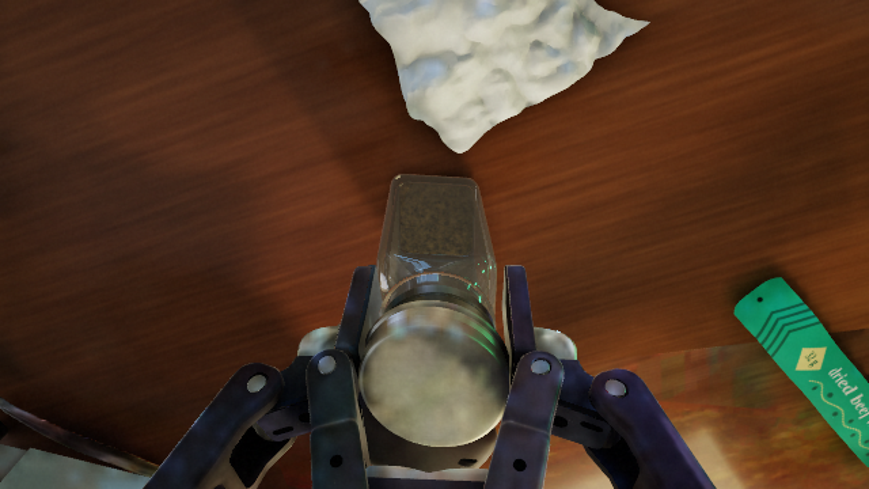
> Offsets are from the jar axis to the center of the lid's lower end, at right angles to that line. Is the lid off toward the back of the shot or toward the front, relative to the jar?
Toward the front

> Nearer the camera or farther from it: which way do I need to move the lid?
Farther from it.

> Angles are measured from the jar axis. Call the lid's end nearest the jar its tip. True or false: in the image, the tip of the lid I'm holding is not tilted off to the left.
True

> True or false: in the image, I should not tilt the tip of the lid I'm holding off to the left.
False
